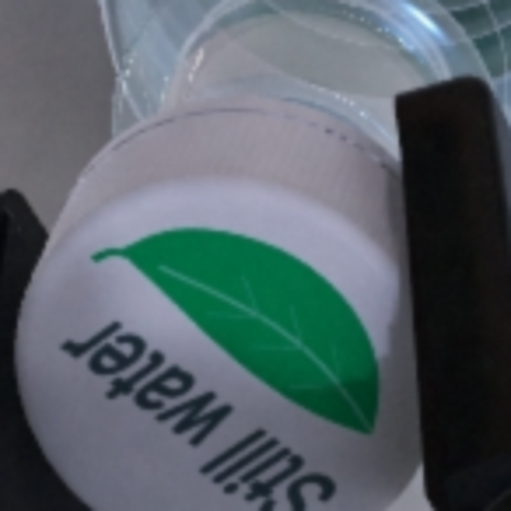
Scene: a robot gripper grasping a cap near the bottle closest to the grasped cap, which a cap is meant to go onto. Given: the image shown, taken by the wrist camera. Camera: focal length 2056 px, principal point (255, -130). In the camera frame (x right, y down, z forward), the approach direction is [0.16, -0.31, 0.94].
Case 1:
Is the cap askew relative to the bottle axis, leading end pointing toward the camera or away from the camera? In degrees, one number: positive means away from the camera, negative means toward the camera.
3
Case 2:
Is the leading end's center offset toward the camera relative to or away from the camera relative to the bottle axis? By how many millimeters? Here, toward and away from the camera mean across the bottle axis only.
Away, 4 mm
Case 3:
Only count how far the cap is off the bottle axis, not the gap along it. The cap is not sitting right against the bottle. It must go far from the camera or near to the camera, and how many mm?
Near to the camera, by 4 mm.
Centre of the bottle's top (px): (277, 220)
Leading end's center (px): (252, 286)
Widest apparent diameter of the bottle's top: 313 px
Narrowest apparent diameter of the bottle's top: 275 px
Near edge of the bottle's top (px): (320, 84)
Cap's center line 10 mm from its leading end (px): (233, 346)
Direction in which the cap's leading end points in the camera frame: [0.14, -0.26, 0.96]
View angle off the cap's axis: 28 degrees
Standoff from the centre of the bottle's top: 4 mm
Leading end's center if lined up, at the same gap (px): (269, 246)
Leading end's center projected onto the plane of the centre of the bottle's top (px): (261, 259)
